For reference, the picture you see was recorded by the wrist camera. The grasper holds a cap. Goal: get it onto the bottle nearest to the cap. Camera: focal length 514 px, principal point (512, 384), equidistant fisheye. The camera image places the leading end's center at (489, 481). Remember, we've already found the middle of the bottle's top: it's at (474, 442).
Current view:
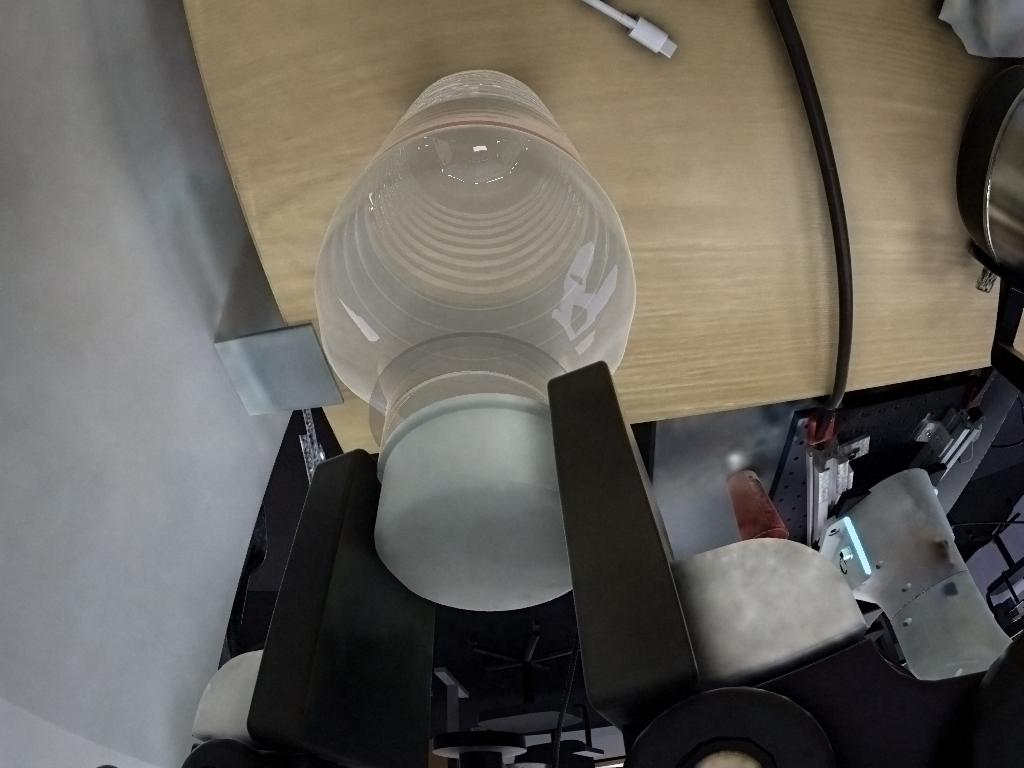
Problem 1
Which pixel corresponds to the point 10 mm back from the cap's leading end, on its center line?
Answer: (489, 543)
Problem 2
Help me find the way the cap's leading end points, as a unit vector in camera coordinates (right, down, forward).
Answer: [-0.03, -0.58, 0.81]
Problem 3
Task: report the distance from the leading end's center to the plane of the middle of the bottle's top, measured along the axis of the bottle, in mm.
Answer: 7 mm
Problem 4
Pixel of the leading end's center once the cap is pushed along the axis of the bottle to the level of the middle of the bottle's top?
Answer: (488, 442)
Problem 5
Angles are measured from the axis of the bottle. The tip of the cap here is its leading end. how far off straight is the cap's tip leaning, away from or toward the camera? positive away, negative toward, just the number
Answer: +5°
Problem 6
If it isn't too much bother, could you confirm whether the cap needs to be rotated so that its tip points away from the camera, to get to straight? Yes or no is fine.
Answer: No
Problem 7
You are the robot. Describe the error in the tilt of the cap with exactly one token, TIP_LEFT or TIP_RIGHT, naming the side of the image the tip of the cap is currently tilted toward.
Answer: TIP_RIGHT
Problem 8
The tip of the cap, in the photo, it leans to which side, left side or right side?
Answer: right
